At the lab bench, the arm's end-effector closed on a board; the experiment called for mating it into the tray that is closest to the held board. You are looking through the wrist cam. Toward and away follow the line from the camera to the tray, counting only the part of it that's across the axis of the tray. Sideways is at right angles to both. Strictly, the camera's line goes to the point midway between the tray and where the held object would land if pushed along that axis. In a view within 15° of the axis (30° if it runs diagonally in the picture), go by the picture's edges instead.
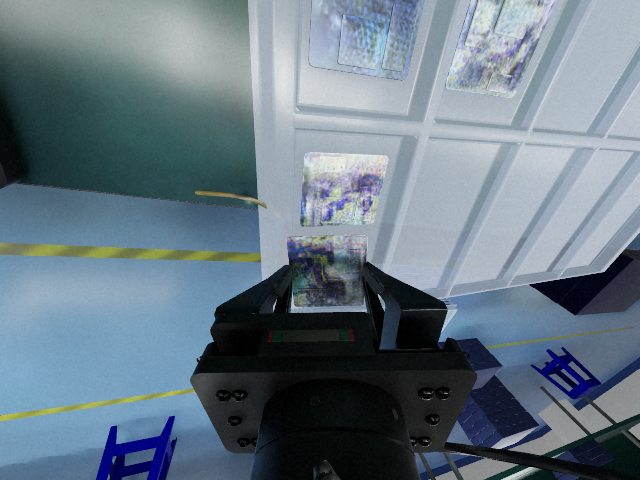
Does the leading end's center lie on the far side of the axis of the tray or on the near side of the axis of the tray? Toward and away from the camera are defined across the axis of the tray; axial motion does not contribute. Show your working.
Leading end at [327, 273], tray at [343, 244]
Gap along the axis ≈ 17.7 mm
Pushed straight in, it lands at [321, 260]
Its miss has a component of 3.2 px to the far side
Scale that way ≈ 0.93 px/mm
Offset = 3.2 / 0.93 = 3.4 mm
Answer: far side

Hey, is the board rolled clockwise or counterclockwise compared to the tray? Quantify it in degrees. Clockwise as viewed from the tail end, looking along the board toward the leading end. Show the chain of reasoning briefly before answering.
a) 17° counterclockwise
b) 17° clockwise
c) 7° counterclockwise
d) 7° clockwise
Across its leading end, its midline runs from [290, 274] to [365, 272]
Matched to the tray, that would run from [290, 270] to [365, 276]
So it's rolled about 7° counterclockwise
Answer: c

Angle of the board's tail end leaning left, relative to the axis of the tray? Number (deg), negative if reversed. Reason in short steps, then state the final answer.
Leading end at [327, 273]
10 mm back along its center line: [328, 281]
If it were straight, that would be at [331, 282]
The difference has a component of 3.1 px left
At about 1.36 px/mm, that's 3.1 / 1.36 = 2.3 mm
Its tail end leans asin(2.3 / 10) = 13° that way, so its leading end points right
Answer: 13

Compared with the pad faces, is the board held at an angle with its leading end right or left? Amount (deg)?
Unclear from this view: somewhere between 17° left and 52° right. A closer look or another angle would help.

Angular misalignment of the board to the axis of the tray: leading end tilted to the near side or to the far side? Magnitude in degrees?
far side, 11°

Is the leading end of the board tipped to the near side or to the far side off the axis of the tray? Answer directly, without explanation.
far side
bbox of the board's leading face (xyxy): [285, 234, 368, 306]
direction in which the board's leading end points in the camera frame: [0.02, -0.47, 0.88]
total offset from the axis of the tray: 22.6 mm
